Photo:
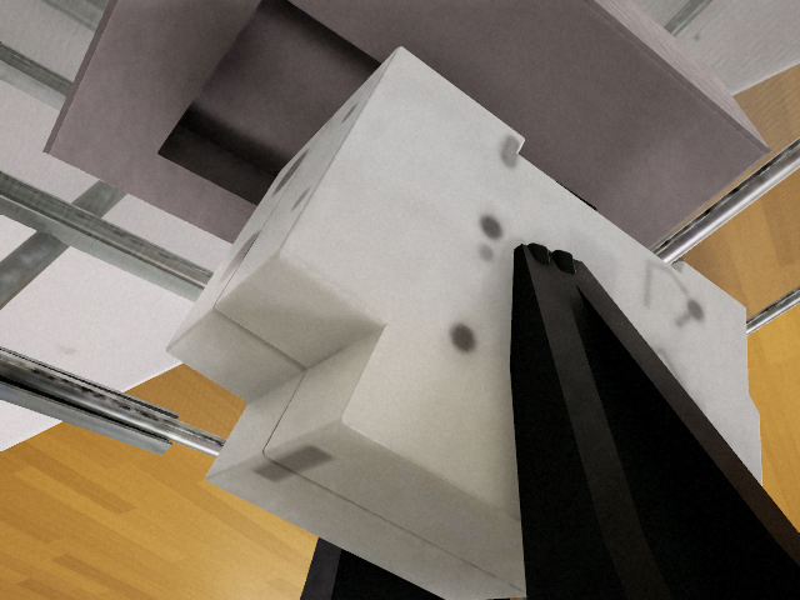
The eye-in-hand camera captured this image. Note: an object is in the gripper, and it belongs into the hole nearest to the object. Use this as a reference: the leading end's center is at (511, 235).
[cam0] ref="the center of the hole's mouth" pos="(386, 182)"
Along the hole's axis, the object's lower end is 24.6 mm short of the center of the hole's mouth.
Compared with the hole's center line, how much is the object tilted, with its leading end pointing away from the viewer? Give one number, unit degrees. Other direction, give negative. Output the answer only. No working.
-7
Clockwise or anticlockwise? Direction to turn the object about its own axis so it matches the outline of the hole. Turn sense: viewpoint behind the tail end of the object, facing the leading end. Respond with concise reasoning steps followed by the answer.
Across its leading end, its midline runs from (329, 111) to (661, 338)
Matched to the hole, that would run from (333, 106) to (656, 340)
So it's rolled about 2° anticlockwise
So: Clockwise
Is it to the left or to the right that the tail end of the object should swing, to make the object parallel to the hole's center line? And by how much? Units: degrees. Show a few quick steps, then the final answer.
Leading end at (511, 235)
50 mm back along its center line: (443, 544)
If it were straight, that would be at (573, 529)
The difference has a component of 128.7 px to the left
At about 8.92 px/mm, that's 128.7 / 8.92 = 14.4 mm
Its tail end leans asin(14.4 / 50) = 17° that way, so its leading end points to the right
So: 17 degrees right
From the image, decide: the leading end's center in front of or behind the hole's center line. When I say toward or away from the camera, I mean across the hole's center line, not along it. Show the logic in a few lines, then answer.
Leading end at (511, 235), hole at (386, 182)
Gap along the axis ≈ 24.6 mm
Pushed straight in, it lands at (493, 150)
Its miss has a component of 19.0 px toward the viewer
Scale that way ≈ 4.54 px/mm
Offset = 19.0 / 4.54 = 4.2 mm
So: In front
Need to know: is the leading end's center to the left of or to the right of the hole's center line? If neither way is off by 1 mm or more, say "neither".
Right
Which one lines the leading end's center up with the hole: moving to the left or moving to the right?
Left
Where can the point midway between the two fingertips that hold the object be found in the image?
(477, 309)
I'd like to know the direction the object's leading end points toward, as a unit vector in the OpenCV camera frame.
[0.25, -0.78, 0.57]
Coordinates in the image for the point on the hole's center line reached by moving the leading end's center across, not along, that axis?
(387, 269)
